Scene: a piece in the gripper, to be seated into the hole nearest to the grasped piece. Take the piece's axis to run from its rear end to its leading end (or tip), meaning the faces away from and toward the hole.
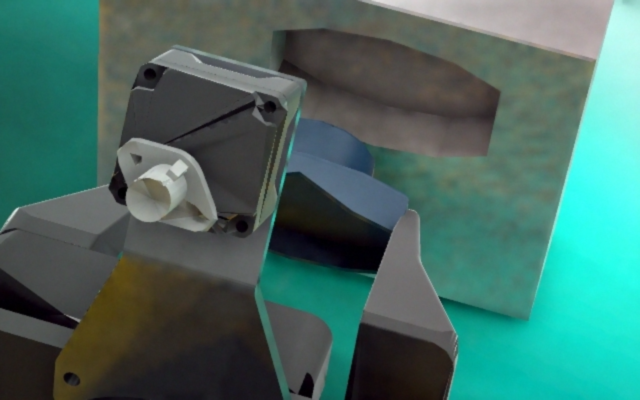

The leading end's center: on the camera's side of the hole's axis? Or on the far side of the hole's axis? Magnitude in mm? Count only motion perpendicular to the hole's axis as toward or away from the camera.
Far side, 17 mm
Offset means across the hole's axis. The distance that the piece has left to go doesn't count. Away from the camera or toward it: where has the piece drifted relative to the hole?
Away from it
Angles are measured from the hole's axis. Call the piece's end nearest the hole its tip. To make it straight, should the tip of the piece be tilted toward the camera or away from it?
The tip should be tilted 10.5° away from the camera.
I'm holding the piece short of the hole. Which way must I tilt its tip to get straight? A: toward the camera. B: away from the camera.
B
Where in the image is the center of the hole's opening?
[380, 94]
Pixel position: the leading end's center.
[320, 145]
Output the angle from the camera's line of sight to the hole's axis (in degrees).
45.5°
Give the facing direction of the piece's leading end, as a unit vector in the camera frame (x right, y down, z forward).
[0.29, -0.81, 0.51]
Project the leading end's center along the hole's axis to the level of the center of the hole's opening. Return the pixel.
[328, 125]
